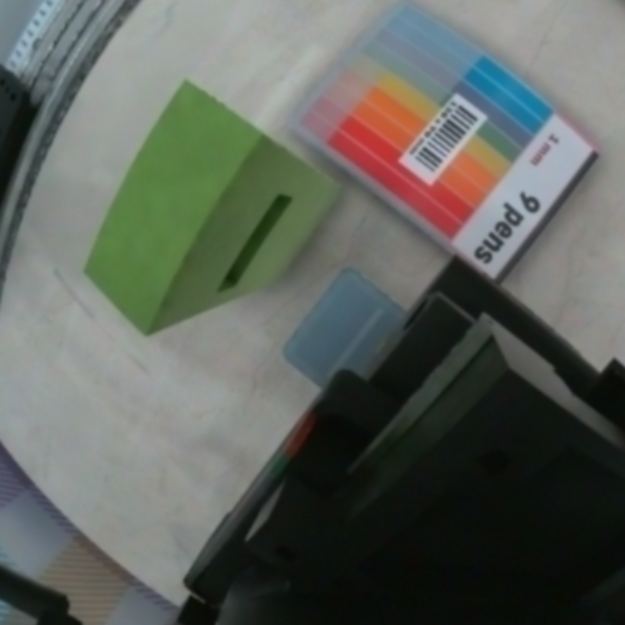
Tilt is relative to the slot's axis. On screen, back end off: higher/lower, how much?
Lower, 2°
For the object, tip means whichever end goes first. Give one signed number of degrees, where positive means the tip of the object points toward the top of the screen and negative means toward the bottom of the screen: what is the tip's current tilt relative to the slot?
2
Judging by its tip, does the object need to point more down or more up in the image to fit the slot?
down
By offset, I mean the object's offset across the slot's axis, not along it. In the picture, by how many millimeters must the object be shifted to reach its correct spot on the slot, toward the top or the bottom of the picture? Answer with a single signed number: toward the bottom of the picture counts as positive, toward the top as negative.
-4.7 mm
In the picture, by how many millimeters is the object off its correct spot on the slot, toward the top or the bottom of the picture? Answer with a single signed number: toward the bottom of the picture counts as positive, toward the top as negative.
+4.7 mm
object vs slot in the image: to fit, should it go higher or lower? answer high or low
high
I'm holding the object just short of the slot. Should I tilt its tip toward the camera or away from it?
Toward the camera.
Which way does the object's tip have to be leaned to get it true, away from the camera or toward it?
Toward
